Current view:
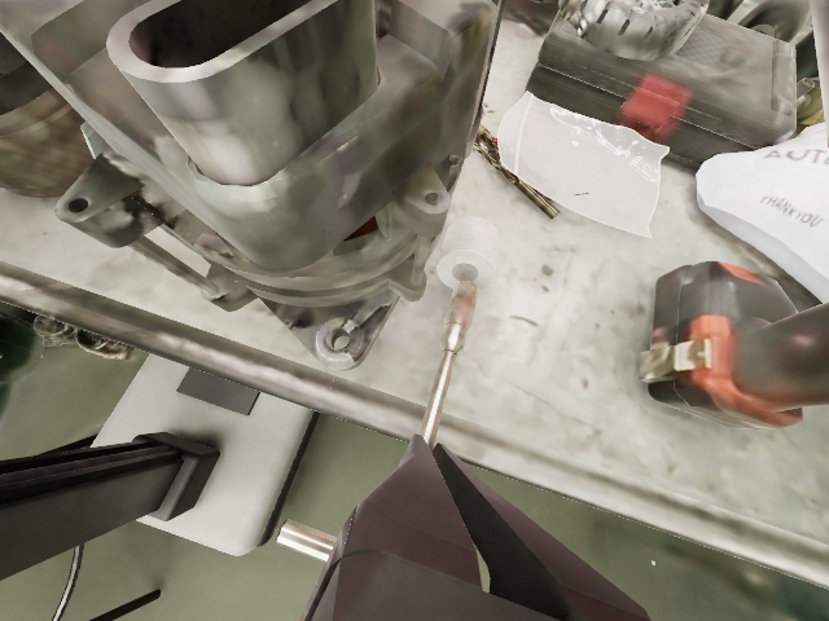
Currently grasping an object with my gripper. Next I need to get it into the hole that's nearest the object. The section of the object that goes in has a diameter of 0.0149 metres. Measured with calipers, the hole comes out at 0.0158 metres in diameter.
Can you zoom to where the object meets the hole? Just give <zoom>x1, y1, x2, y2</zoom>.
<zoom>390, 240, 540, 390</zoom>
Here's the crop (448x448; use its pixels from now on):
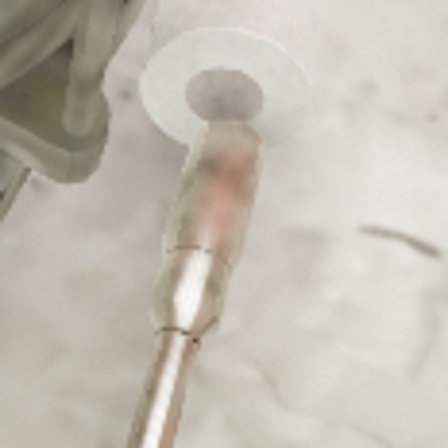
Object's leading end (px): (230, 143)
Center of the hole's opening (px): (224, 97)
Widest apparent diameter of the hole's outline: 81 px
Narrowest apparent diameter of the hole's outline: 58 px
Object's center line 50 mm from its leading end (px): (171, 364)
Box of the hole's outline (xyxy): [184, 67, 264, 126]
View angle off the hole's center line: 44.6°
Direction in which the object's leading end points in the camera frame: [0.30, -0.77, 0.56]
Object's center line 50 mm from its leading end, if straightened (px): (190, 367)
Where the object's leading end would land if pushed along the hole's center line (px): (234, 119)
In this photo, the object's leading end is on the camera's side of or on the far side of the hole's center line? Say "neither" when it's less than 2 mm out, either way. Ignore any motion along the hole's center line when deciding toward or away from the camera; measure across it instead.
Far side
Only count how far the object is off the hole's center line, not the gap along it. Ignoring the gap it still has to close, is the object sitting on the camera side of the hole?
No
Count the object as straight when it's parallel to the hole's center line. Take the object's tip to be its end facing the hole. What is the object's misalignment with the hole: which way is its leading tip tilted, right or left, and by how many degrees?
Right, 3.7 degrees
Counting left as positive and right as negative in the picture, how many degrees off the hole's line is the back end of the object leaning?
3.7°
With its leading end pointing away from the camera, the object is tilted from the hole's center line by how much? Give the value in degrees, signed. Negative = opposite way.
-0.8
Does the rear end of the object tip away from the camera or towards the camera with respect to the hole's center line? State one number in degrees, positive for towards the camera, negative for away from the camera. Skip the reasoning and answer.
-0.8
